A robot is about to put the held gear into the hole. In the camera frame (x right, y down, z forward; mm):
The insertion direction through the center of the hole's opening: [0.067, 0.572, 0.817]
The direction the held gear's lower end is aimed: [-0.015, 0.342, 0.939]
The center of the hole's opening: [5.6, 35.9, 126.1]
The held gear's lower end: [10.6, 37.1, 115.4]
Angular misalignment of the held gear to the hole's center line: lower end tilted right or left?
left
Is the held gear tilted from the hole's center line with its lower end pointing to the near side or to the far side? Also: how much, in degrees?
far side, 15°
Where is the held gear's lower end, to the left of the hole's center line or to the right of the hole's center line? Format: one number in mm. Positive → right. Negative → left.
5.5
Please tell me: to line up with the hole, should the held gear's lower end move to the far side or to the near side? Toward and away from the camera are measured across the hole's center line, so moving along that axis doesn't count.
far side
